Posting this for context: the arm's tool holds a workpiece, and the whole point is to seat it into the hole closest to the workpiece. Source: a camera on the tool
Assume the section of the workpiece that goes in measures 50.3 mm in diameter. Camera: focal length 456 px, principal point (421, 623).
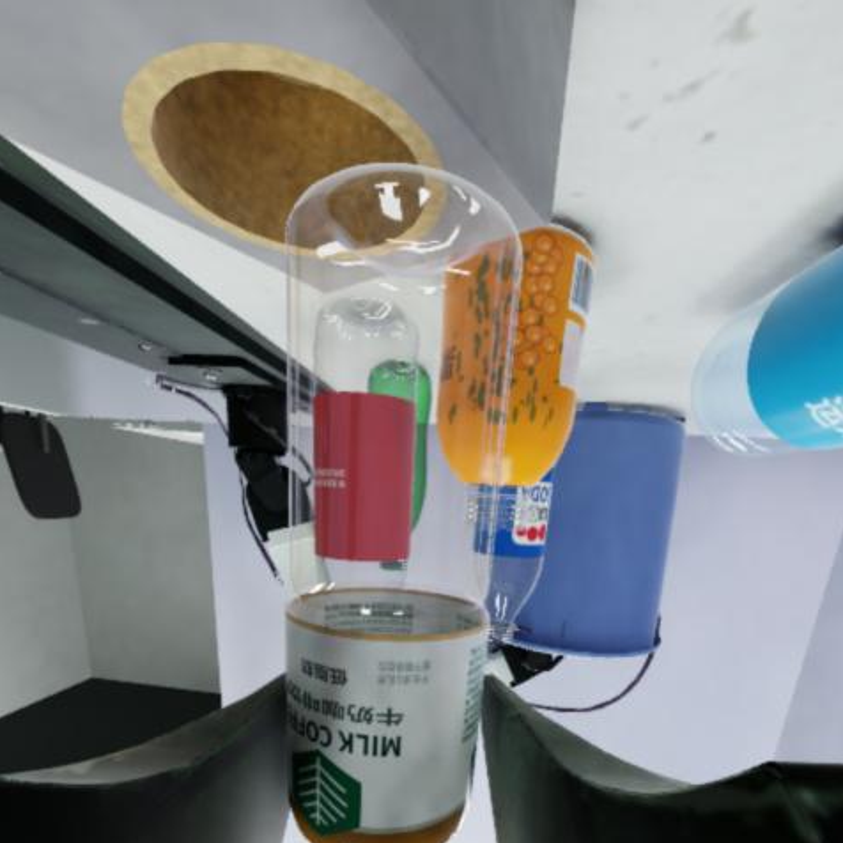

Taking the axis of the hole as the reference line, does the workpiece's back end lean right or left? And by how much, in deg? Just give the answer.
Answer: 1° left
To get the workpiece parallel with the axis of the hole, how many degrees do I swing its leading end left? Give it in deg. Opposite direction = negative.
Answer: 1
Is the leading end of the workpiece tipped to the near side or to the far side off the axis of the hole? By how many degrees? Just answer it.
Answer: 1° to the far side
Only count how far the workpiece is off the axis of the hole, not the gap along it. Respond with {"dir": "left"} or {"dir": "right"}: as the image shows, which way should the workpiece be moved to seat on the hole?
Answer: {"dir": "left"}
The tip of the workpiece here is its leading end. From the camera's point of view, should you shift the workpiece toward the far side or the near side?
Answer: The far side
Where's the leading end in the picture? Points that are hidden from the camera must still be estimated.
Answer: (407, 228)
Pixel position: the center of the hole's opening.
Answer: (298, 184)
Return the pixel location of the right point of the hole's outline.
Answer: (424, 205)
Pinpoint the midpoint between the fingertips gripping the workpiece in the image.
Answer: (390, 659)
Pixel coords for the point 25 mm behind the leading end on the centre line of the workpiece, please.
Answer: (401, 358)
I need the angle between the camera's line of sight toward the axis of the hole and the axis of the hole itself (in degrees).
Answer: 63
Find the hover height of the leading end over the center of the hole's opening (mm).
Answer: 8.0
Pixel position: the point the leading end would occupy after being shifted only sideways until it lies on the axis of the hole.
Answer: (299, 228)
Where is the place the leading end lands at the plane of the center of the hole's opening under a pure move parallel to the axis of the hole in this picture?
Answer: (409, 183)
